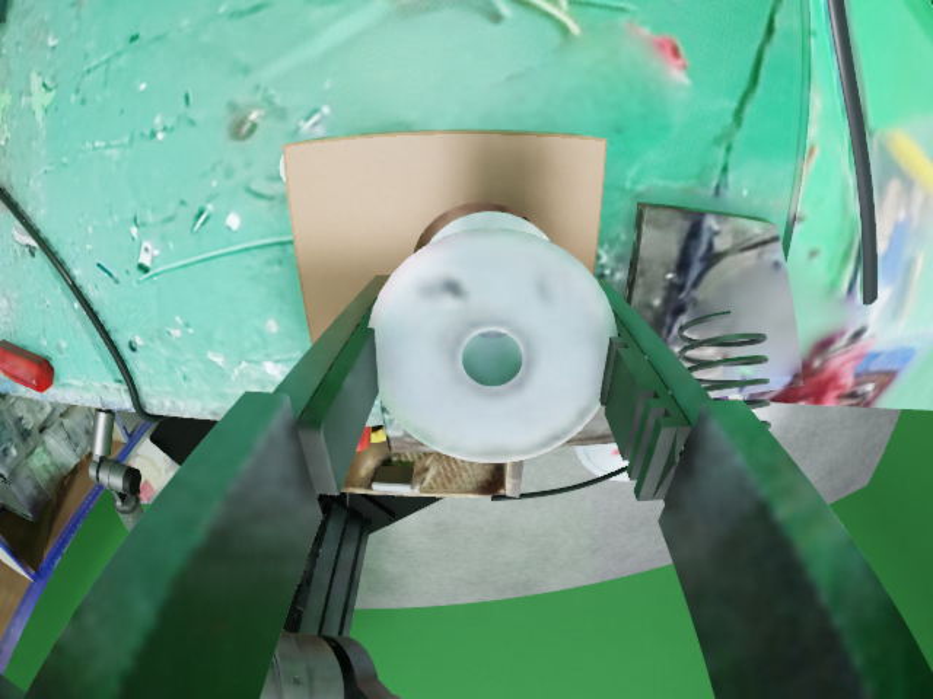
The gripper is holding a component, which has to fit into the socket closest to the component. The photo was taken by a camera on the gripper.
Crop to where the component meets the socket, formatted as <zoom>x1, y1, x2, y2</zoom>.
<zoom>320, 140, 690, 510</zoom>
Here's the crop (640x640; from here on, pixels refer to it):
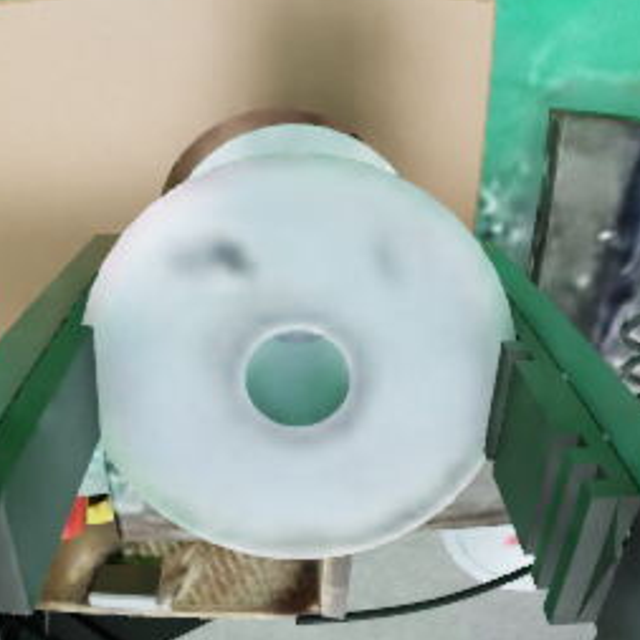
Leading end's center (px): (294, 252)
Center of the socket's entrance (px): (278, 227)
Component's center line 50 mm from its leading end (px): (302, 351)
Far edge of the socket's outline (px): (286, 333)
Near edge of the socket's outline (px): (268, 108)
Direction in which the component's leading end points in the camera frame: [0.04, -0.34, 0.94]
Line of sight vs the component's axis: 11°
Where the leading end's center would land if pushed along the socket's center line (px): (292, 226)
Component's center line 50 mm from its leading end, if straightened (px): (312, 436)
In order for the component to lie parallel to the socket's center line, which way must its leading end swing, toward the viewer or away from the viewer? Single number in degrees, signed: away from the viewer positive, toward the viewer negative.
-11
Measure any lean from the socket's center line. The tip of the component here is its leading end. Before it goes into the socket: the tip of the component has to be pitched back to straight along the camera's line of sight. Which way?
Toward the lens
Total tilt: 11°
